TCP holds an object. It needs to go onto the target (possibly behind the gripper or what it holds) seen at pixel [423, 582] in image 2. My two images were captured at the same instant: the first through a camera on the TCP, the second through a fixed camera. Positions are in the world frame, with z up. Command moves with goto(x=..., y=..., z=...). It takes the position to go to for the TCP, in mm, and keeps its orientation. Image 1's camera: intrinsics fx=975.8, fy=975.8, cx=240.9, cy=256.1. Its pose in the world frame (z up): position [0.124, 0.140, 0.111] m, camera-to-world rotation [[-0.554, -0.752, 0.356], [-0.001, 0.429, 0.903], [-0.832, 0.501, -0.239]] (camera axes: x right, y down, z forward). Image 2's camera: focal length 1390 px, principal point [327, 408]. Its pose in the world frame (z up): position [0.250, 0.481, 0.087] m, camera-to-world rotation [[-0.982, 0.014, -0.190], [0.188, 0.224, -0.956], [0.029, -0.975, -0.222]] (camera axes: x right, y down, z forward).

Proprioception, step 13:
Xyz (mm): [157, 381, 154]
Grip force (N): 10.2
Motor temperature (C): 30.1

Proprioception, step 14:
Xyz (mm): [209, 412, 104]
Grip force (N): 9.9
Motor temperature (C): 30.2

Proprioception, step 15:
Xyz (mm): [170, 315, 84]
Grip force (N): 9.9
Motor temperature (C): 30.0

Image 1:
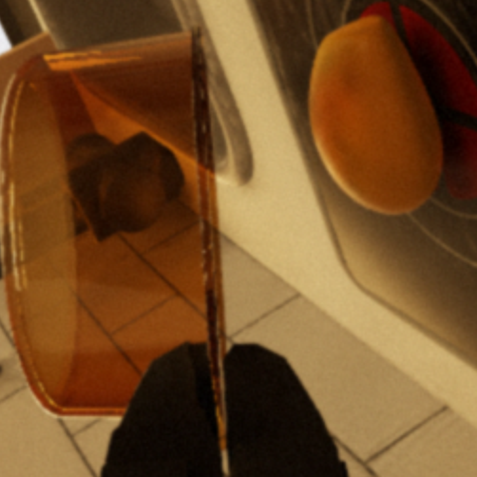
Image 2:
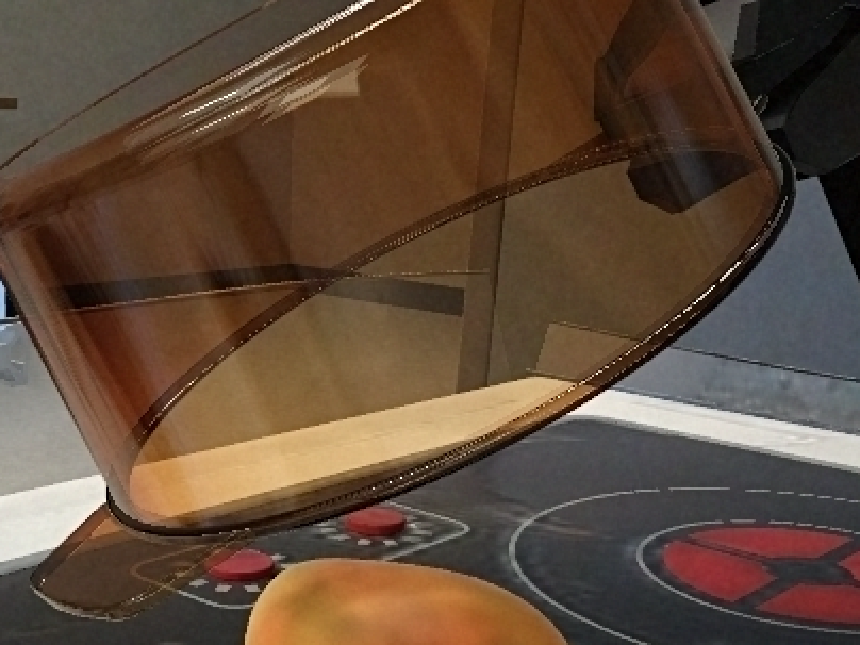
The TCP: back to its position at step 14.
goto(x=209, y=412, z=104)
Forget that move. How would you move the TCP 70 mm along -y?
goto(x=170, y=245, z=84)
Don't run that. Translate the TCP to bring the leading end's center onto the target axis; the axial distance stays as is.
goto(x=170, y=315, z=84)
